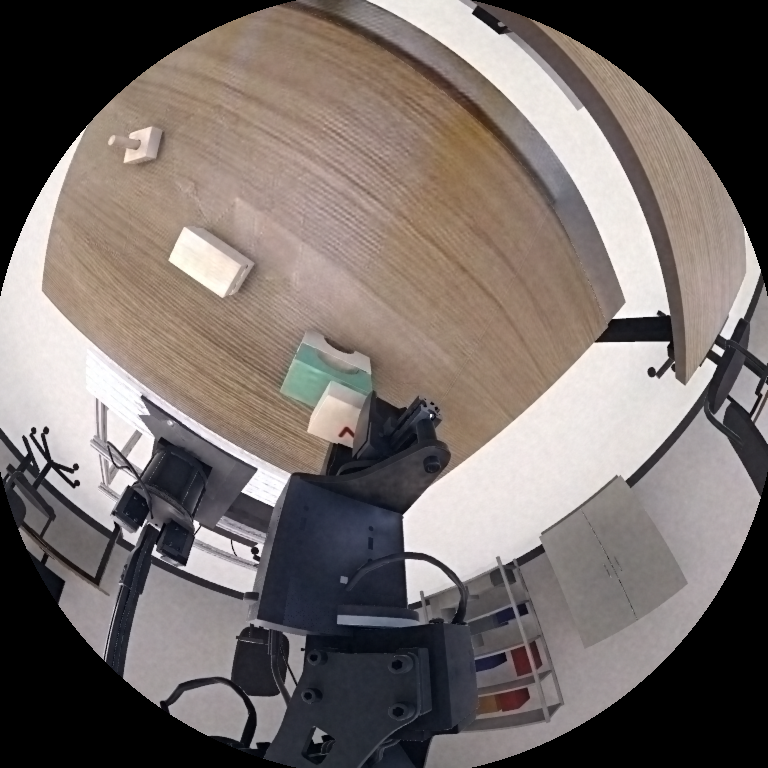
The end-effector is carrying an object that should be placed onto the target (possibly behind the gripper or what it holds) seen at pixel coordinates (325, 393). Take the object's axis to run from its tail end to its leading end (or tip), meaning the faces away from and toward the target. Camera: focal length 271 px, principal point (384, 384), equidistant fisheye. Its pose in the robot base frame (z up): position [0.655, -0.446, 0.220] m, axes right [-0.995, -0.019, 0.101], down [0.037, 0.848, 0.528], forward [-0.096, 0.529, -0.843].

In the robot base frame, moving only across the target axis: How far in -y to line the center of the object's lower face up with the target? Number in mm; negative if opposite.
-5.2

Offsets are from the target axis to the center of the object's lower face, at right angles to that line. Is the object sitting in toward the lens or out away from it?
in

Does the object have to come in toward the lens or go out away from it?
out

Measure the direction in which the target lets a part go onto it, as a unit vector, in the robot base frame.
[0.00, 0.00, -1.00]

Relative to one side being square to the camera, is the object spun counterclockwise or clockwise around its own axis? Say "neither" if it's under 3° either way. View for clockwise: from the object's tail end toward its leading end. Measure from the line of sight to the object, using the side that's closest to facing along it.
Clockwise

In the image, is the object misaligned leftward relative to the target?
No

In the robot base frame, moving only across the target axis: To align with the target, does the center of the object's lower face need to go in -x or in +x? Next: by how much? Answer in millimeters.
+x, 27.9 mm
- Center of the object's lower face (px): (366, 418)
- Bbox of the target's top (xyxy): [278, 358, 373, 424]
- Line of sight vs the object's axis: 40°
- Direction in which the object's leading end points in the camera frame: [-0.05, -0.54, 0.84]
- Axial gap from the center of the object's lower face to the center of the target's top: 35.7 mm
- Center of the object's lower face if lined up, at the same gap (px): (321, 426)
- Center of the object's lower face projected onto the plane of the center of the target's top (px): (364, 386)
